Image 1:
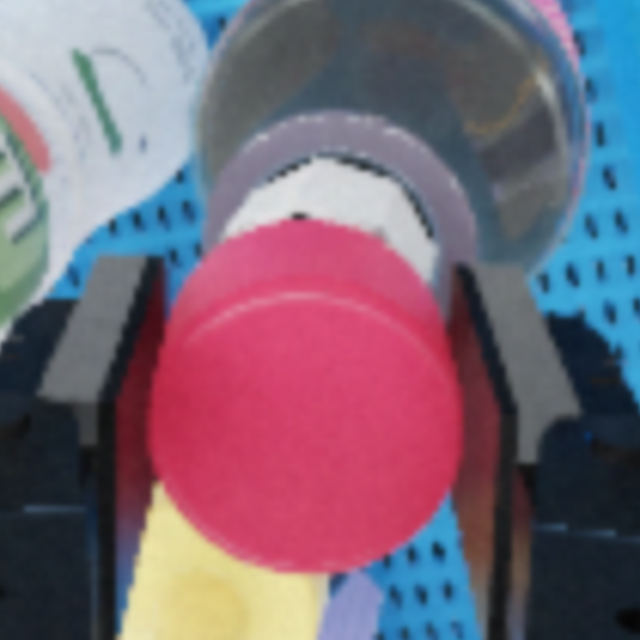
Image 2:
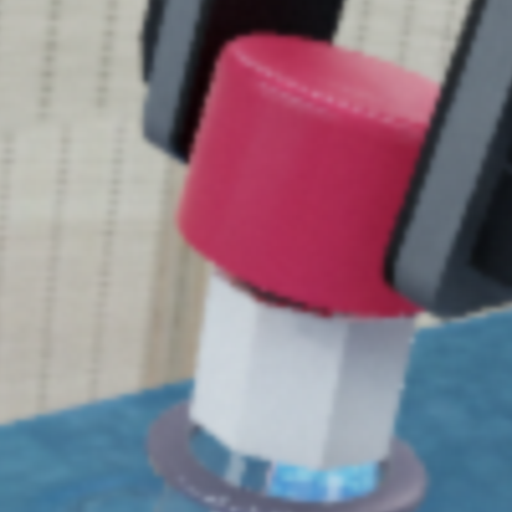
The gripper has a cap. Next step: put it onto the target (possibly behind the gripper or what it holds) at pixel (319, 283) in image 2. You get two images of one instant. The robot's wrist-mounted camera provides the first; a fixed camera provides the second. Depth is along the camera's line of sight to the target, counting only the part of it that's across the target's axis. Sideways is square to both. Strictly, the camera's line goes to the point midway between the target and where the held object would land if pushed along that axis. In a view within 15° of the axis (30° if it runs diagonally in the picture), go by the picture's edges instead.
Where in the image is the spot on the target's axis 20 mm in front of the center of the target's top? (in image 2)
(350, 111)

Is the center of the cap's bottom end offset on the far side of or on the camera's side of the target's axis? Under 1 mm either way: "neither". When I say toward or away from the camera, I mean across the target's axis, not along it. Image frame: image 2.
camera's side

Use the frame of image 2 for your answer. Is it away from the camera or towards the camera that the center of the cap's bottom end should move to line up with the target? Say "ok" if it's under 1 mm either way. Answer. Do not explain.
away

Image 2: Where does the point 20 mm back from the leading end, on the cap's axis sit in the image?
(364, 80)

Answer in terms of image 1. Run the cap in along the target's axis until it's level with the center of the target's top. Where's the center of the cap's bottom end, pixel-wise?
(311, 339)

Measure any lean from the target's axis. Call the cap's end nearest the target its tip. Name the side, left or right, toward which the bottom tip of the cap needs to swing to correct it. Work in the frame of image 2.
right

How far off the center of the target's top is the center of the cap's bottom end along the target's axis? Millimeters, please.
4.5 mm

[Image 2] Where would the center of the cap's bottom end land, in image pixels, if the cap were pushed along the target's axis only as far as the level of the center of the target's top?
(301, 287)

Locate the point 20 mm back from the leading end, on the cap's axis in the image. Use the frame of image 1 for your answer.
(305, 434)

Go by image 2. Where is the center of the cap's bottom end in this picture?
(308, 249)

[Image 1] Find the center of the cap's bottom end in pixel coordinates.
(305, 354)

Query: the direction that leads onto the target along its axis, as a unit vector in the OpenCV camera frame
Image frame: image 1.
[0.20, -0.17, 0.96]

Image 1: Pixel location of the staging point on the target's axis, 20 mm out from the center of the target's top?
(278, 380)

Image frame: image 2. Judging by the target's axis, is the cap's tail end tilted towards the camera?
yes

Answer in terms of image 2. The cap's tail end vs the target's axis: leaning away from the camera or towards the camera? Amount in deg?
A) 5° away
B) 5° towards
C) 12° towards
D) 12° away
B

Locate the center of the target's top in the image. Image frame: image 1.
(310, 308)

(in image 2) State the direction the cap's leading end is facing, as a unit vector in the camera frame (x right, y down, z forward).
[-0.27, 0.79, 0.54]
